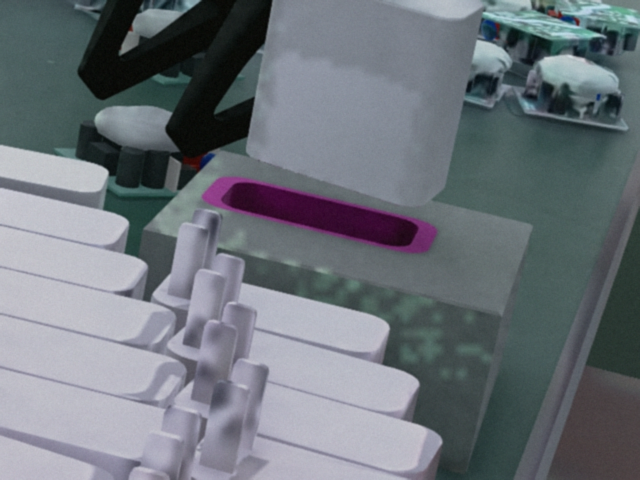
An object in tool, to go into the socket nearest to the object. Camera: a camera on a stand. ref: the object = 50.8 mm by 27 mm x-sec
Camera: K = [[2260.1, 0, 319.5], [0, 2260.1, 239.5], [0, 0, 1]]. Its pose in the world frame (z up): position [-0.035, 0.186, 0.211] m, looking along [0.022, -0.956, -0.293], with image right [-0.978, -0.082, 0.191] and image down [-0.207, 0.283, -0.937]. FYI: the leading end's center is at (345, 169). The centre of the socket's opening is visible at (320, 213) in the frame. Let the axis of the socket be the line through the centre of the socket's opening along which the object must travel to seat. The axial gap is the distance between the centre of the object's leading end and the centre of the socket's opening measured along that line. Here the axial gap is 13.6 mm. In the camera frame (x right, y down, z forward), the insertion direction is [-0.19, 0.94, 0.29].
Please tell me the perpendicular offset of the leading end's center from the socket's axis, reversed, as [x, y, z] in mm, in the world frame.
[4.0, -0.8, 0.0]
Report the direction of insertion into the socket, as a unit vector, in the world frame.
[0.00, 0.00, -1.00]
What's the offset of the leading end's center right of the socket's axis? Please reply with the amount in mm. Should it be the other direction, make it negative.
+4
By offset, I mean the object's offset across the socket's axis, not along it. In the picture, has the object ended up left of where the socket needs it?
No
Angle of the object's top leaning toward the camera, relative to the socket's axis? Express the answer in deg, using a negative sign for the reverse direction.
+5
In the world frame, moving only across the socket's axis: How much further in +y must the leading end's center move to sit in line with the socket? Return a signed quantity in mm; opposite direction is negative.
-1
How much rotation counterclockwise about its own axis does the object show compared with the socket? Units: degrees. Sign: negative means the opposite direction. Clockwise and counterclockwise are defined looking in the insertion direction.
-11
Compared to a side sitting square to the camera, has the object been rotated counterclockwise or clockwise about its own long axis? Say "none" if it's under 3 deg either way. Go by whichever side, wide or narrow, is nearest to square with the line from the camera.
Clockwise
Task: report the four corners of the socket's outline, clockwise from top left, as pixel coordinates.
(238, 178), (422, 223), (407, 250), (215, 204)
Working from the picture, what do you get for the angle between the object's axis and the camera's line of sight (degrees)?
70 deg
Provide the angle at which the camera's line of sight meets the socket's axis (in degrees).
74 deg
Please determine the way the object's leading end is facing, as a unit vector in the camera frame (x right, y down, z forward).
[-0.18, 0.91, 0.38]
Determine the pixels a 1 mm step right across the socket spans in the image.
3.8
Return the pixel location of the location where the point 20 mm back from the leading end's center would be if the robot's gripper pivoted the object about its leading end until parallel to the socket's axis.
(360, 96)
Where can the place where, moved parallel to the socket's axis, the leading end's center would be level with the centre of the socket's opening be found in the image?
(335, 217)
